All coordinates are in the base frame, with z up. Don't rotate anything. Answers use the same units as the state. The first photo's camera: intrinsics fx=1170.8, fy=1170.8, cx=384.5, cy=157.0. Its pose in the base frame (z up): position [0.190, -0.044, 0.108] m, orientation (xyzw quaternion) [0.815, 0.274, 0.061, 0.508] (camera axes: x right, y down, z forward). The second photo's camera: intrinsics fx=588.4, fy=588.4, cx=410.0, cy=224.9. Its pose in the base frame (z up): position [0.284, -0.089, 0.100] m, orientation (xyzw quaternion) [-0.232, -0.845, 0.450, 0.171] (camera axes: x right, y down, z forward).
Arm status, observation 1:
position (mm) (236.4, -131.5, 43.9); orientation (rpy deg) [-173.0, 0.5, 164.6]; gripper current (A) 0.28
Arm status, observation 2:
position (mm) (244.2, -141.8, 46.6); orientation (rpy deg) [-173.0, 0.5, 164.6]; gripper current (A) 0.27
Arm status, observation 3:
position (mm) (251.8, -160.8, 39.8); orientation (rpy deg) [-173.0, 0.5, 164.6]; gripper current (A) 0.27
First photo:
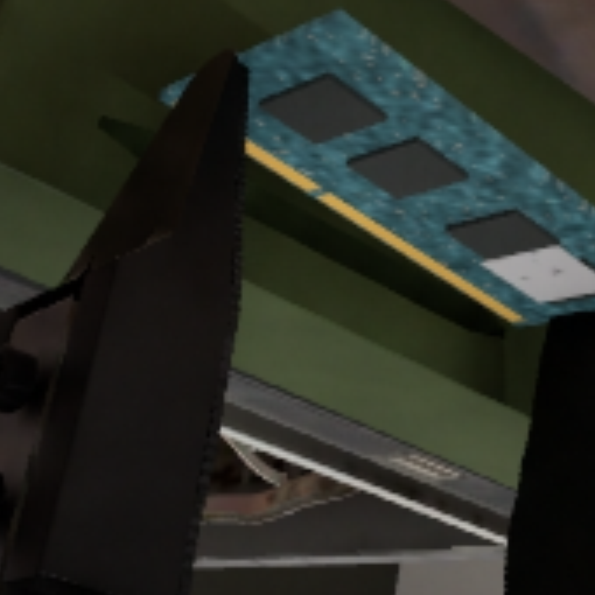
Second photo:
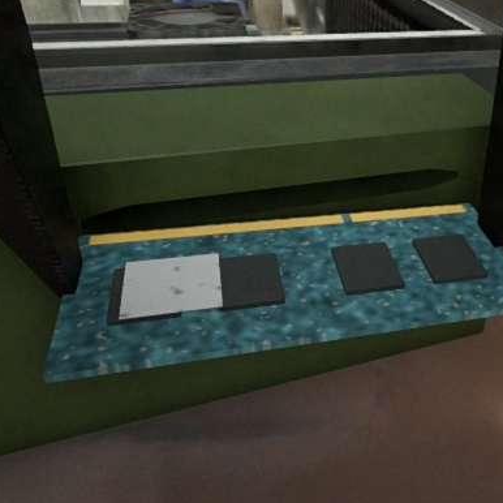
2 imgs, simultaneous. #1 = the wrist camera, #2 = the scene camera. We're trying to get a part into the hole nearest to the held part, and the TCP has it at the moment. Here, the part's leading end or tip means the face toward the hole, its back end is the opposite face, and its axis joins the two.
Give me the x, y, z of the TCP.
(251.8, -160.8, 39.8)
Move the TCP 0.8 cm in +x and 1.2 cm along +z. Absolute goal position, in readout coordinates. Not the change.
(259.8, -160.8, 51.8)
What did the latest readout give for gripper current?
0.27 A
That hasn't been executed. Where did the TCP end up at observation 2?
(244.2, -141.8, 46.6)
